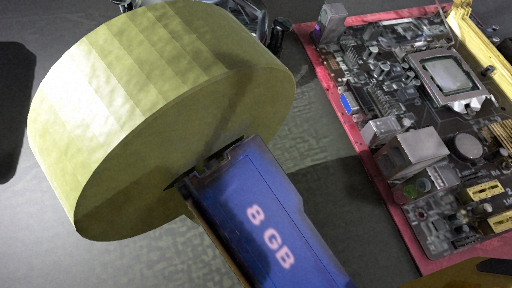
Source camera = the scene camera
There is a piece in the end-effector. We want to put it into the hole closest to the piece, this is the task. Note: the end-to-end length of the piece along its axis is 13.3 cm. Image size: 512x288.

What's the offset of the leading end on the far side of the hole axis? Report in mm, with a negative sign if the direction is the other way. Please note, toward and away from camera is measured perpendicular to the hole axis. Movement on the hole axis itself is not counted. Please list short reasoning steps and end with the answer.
Leading end at (216, 157), hole at (205, 162)
Gap along the axis ≈ 2.5 mm
Pushed straight in, it lands at (211, 151)
Its miss has a component of 5.1 px to the near side
Scale that way ≈ 1.04 px/mm
Offset = 5.1 / 1.04 = 4.9 mm
Final answer: -4.9
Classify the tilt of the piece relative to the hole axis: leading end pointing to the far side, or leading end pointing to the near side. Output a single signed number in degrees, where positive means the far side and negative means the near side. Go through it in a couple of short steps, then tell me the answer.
If it were straight, the piece would be seen about 70° from end-on
It's seen about 87° from end-on
Its tail end leans 87 - 70 = 17° to the far side, so its leading end points to the near side
Final answer: -17
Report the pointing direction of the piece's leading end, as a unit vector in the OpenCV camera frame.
[-0.57, -0.82, 0.01]
